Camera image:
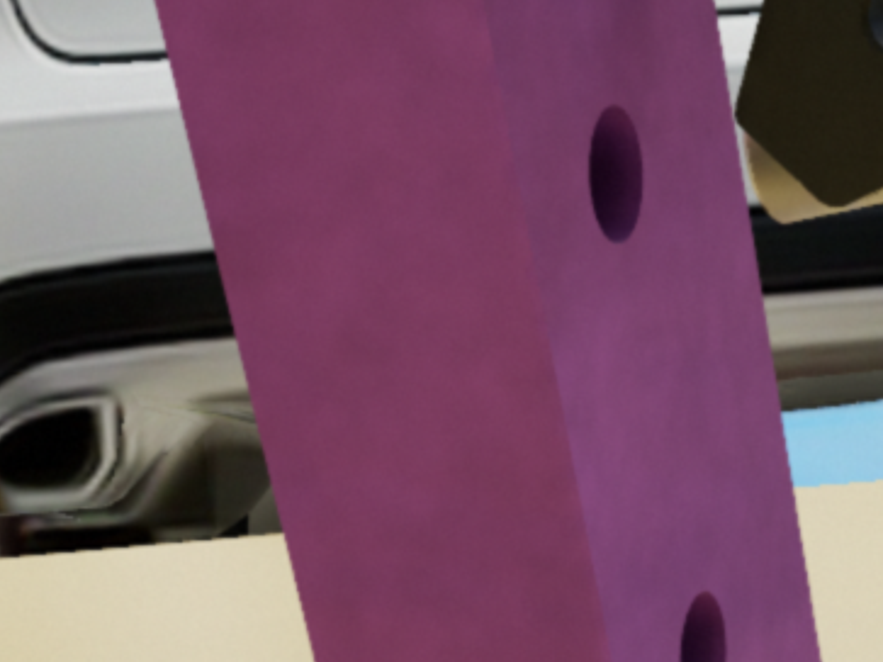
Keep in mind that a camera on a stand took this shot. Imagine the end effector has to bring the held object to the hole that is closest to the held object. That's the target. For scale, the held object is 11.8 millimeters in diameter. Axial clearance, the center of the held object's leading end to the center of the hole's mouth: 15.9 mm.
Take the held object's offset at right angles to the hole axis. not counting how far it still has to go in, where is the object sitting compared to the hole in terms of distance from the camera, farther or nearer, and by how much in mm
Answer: nearer, 2.2 mm
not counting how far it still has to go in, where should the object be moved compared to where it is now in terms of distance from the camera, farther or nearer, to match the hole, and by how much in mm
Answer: farther, 2.2 mm
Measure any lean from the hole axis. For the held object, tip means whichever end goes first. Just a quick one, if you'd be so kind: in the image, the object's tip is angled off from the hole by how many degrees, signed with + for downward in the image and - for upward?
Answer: +10°
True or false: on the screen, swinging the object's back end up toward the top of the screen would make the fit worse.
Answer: True
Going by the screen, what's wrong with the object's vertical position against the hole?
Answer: It's high
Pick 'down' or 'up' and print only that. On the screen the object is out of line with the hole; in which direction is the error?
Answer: up
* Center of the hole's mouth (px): (616, 174)
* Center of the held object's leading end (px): (766, 161)
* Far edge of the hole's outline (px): (642, 173)
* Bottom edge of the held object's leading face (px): (778, 224)
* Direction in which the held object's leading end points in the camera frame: [-0.88, 0.18, 0.44]
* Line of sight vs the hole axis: 67°
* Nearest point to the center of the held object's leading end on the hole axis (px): (774, 169)
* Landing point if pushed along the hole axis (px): (607, 167)
